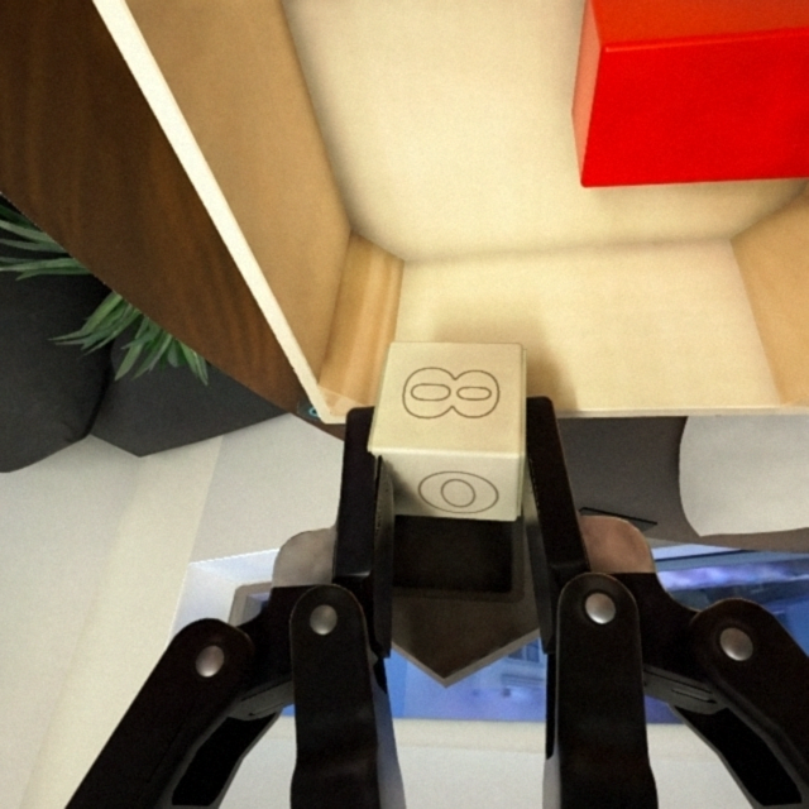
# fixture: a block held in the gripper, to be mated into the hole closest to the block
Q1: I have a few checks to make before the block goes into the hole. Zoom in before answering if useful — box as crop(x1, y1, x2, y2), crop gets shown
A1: crop(300, 330, 630, 660)
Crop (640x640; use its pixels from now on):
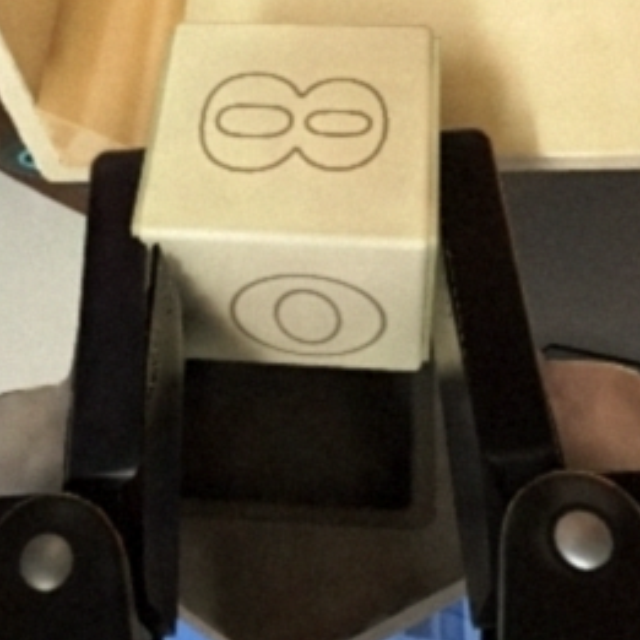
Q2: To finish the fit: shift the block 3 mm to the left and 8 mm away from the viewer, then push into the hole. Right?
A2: No. That move goes the wrong way. Tilt the block's tail end 3 degrees toward the viewer, pivoting on its leading end. Shift the block 3 mm to the left and 8 mm toward the viewer. Then slide it straight in.
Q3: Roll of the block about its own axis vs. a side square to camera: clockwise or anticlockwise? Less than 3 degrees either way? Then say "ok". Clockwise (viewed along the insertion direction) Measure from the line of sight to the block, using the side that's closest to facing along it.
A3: Clockwise
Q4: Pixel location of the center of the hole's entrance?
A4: [292, 388]
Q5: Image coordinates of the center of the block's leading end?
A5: [307, 262]
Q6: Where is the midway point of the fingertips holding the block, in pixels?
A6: [289, 179]
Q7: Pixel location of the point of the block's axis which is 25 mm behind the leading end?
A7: [299, 147]
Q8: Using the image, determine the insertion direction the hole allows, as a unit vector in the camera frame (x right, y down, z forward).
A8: [0.09, 0.54, 0.83]
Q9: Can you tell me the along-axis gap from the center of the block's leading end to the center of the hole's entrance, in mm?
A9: 23 mm
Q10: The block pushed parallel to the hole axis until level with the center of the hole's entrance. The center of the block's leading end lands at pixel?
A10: [309, 336]
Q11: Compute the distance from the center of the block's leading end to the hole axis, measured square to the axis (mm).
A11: 8 mm
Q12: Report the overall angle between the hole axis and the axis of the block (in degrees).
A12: 3 degrees
